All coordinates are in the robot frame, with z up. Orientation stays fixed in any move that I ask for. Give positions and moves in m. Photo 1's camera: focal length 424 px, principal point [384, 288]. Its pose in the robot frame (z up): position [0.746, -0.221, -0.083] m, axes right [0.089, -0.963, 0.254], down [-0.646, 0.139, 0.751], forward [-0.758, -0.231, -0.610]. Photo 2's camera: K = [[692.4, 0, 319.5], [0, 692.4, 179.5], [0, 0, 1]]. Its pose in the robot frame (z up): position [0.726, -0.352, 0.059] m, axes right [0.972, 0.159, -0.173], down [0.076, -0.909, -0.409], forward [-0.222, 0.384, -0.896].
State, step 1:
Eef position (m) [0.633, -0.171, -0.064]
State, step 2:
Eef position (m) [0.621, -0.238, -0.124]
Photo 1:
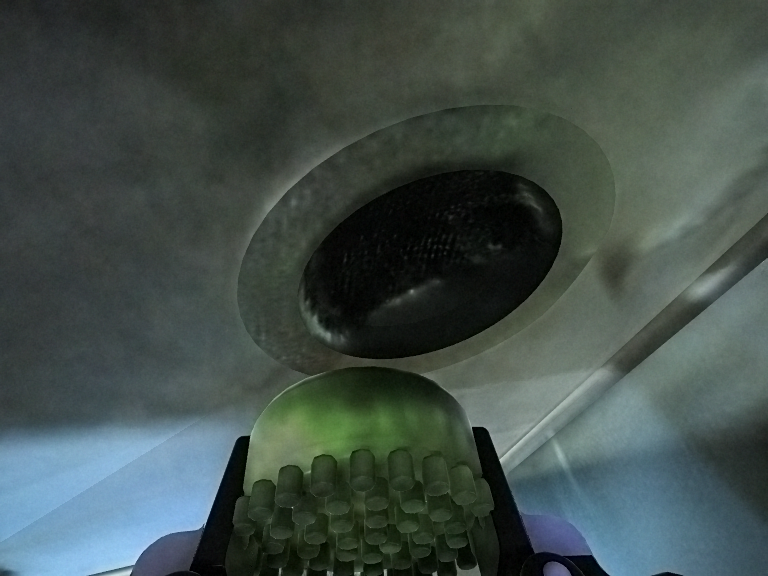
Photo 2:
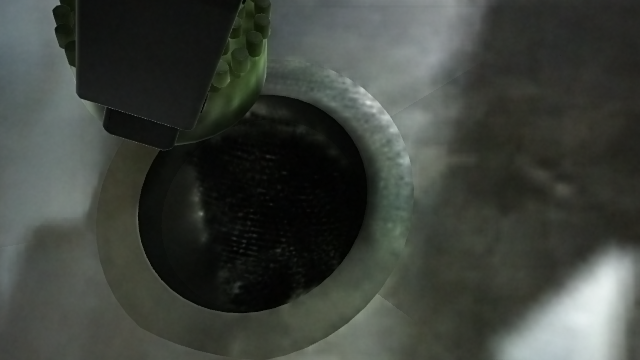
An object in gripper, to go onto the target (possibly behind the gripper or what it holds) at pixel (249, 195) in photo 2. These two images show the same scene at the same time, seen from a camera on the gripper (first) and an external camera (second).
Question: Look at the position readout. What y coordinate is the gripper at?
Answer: -0.238
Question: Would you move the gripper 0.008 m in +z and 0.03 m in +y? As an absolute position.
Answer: [0.621, -0.208, -0.116]
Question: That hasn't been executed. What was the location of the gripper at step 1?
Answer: [0.633, -0.171, -0.064]
